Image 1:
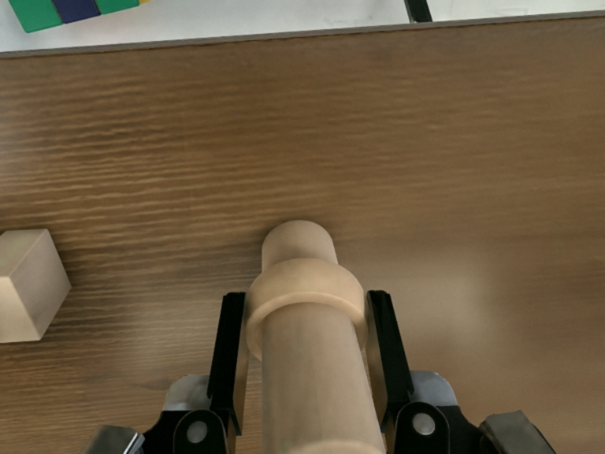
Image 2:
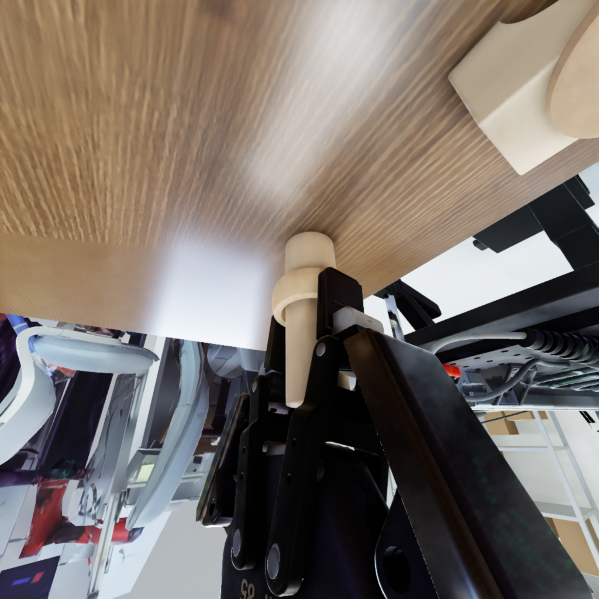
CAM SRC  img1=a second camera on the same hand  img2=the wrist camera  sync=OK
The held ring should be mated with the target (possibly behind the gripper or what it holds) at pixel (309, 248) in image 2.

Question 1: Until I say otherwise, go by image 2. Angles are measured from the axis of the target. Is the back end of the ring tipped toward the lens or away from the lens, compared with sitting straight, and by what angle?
Toward the lens, 5.4°
